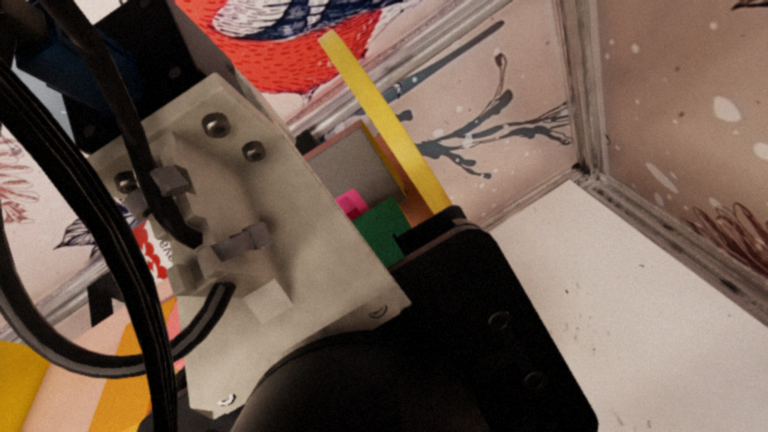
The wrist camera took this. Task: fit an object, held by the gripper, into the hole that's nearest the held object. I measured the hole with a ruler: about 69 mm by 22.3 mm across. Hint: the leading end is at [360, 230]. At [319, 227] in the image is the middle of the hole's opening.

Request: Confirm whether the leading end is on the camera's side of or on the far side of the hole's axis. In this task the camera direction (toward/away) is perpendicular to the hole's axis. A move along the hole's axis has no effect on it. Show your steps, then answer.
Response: Leading end at [360, 230], hole at [319, 227]
Gap along the axis ≈ 24.0 mm
Pushed straight in, it lands at [360, 216]
Its miss has a component of 16.1 px towards the camera
Scale that way ≈ 1.14 px/mm
Offset = 16.1 / 1.14 = 14.1 mm
Final answer: camera's side
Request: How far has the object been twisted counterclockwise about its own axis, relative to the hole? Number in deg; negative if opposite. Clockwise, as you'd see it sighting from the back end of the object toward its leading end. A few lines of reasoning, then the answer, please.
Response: Across its leading end, its midline runs from [321, 254] to [400, 206]
Matched to the hole, that would run from [321, 255] to [400, 205]
So it's rolled about 1° clockwise
Final answer: -1
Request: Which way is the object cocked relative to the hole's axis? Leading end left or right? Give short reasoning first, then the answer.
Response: Leading end at [360, 230]
10 mm back along its center line: [361, 236]
If it were straight, that would be at [360, 237]
The difference has a component of 1.0 px right
At about 1.44 px/mm, that's 1.0 / 1.44 = 0.7 mm
Its back end leans asin(0.7 / 10) = 4° that way, so its leading end points left
Final answer: left
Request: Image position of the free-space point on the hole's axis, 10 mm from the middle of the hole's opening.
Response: [317, 233]
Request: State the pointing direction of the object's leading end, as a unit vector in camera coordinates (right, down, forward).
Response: [-0.14, -0.35, 0.92]
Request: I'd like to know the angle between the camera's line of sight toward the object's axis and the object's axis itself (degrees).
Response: 24°
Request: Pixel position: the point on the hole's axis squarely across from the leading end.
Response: [315, 242]
